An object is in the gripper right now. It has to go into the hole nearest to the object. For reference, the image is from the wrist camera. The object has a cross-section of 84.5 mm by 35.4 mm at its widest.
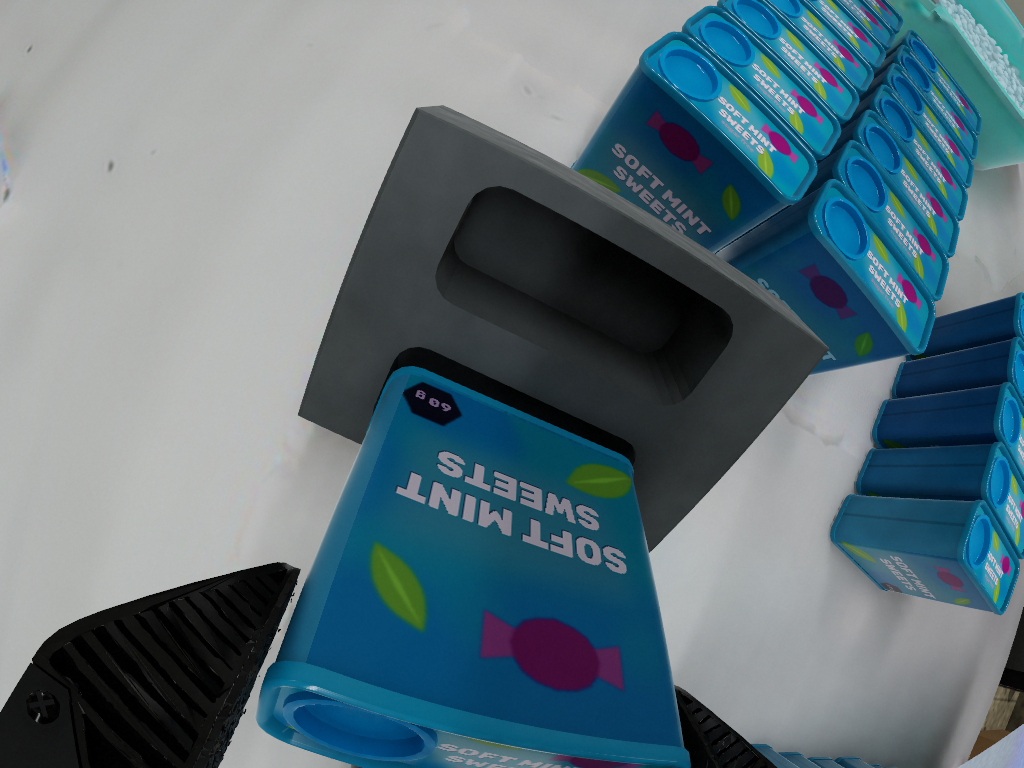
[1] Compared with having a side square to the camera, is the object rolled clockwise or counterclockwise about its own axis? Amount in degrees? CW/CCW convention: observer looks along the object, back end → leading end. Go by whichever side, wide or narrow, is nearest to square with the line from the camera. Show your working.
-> Across its leading end, its midline runs from [378, 402] to [613, 499]
Square to the camera, that would run from [372, 443] to [632, 464]
So it's rolled about 22° clockwise
Answer: 22 deg clockwise
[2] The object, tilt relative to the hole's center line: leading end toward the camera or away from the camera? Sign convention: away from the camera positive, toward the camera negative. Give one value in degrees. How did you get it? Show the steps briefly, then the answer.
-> If it were straight, the object would be seen about 39° from end-on
It's seen about 38° from end-on
Its back end leans 39 - 38 = 1° toward the camera, so its leading end points away from the camera
Answer: 1
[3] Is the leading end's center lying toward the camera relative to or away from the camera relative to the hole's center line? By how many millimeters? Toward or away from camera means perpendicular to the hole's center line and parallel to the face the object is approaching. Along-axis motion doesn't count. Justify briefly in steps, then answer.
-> Leading end at [502, 455], hole at [505, 439]
Gap along the axis ≈ 5.9 mm
Pushed straight in, it lands at [503, 443]
Its miss has a component of 4.6 px away from the camera
Scale that way ≈ 2.45 px/mm
Offset = 4.6 / 2.45 = 1.9 mm
Answer: 1.9 mm away
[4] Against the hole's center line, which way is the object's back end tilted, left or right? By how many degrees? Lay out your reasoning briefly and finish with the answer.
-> Leading end at [502, 455]
50 mm back along its center line: [492, 578]
If it were straight, that would be at [490, 579]
The difference has a component of 1.8 px right
At about 4.07 px/mm, that's 1.8 / 4.07 = 0.4 mm
Its back end leans asin(0.4 / 50) = 0° that way
Answer: 0 deg
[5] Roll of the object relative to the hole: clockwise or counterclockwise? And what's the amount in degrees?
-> 1 deg counterclockwise
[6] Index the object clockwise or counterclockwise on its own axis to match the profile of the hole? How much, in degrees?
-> 1 deg clockwise
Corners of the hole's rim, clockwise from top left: [404, 337], [646, 449], [587, 519], [365, 426]
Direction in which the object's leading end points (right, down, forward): [0.03, -0.50, 0.86]
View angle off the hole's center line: 37 deg
